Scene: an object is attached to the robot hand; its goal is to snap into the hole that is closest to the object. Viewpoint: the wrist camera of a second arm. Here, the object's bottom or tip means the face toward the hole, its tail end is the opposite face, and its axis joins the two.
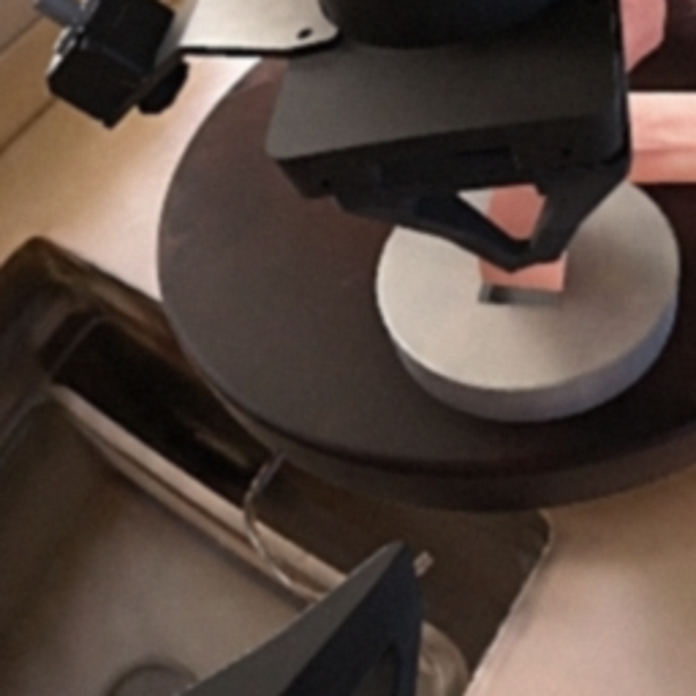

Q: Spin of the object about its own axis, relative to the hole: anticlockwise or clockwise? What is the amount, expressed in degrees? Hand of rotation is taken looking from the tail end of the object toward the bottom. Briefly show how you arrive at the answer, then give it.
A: Across its bottom, its midline runs from (493, 235) to (568, 242)
Matched to the hole, that would run from (493, 235) to (568, 243)
So it's rolled about 0°
Answer: 0°

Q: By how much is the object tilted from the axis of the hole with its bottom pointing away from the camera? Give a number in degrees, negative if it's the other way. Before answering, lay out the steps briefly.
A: Bottom at (530, 239)
10 mm back along its center line: (529, 221)
If it were straight, that would be at (527, 217)
The difference has a component of 3.7 px nearer to the camera
At about 2.25 px/mm, that's 3.7 / 2.25 = 1.6 mm
Its tail end leans asin(1.6 / 10) = 9° that way, so its bottom points further from the camera
Answer: 9

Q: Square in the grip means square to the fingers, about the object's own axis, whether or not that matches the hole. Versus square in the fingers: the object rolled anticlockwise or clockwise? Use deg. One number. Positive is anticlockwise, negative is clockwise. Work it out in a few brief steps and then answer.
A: Across its bottom, its midline runs from (493, 235) to (568, 242)
Square in the fingers, that would run from (492, 239) to (568, 238)
So it's rolled about 7° clockwise
Answer: -7

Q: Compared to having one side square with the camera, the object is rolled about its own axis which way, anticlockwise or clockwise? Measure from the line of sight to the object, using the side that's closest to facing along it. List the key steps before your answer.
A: Across its bottom, its midline runs from (493, 235) to (568, 242)
Square to the camera, that would run from (492, 241) to (568, 237)
So it's rolled about 10° clockwise
Answer: Clockwise

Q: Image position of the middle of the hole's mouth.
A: (525, 258)

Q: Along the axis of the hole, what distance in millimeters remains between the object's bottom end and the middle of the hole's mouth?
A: 7.5 mm

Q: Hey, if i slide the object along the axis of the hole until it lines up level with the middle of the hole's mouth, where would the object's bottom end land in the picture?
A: (532, 254)
